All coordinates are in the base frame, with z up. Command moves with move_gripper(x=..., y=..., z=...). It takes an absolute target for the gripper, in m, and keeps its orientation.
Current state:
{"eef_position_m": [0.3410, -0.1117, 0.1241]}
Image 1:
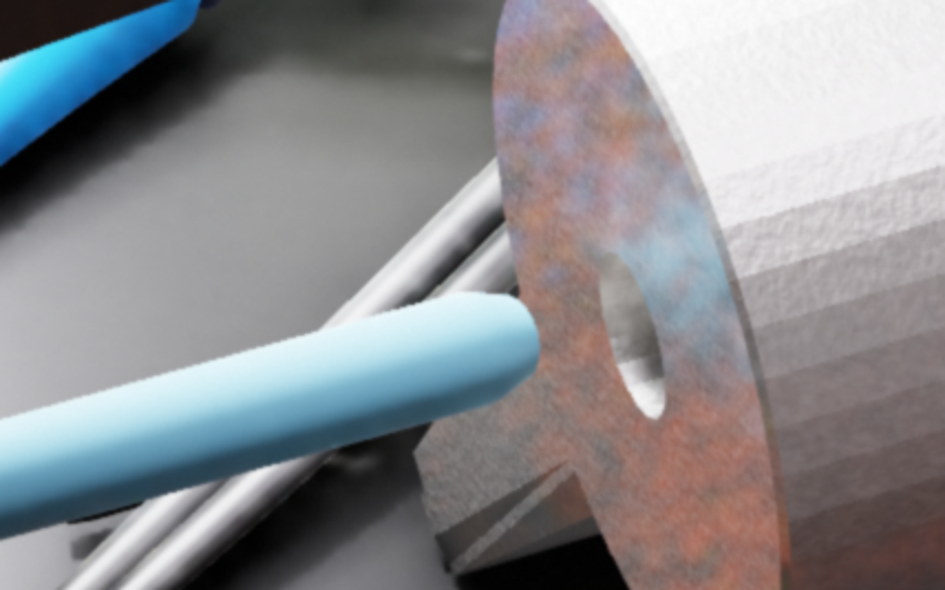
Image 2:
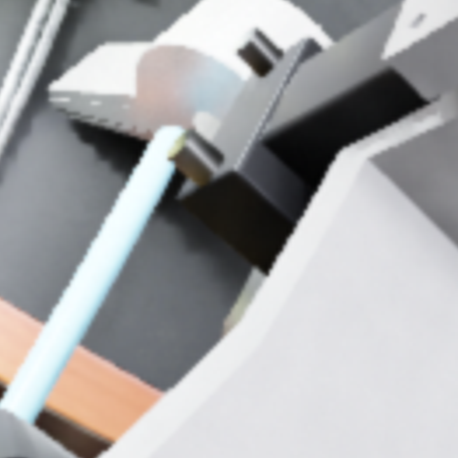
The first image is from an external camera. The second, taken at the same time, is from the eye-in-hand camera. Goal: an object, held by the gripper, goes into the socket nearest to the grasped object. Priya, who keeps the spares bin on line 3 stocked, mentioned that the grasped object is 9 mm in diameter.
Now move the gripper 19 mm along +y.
move_gripper(x=0.3410, y=-0.0927, z=0.1241)
